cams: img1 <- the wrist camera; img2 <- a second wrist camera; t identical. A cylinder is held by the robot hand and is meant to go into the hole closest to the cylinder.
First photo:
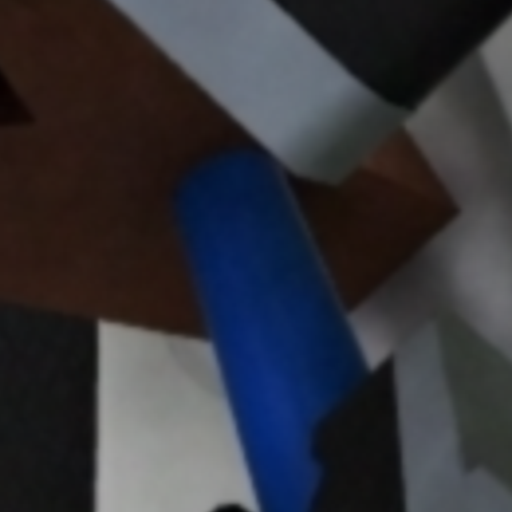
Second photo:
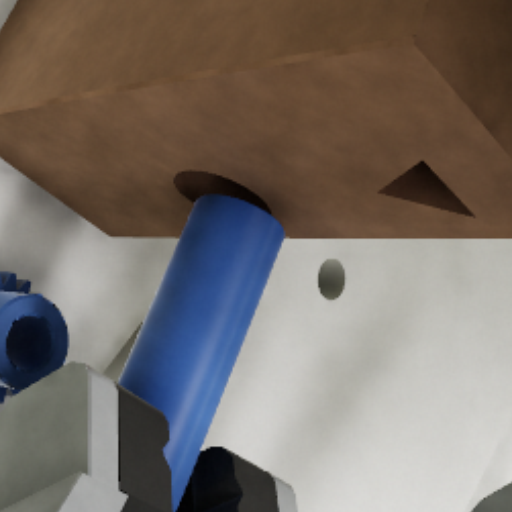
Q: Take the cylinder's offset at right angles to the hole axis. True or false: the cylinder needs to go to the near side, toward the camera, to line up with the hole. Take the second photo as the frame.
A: False

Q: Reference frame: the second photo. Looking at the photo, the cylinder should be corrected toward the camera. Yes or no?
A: No

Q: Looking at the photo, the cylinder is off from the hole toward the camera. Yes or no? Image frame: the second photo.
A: Yes

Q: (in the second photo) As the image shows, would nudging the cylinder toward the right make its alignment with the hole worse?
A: Yes

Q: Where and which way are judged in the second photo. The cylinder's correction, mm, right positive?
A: -3.7 mm
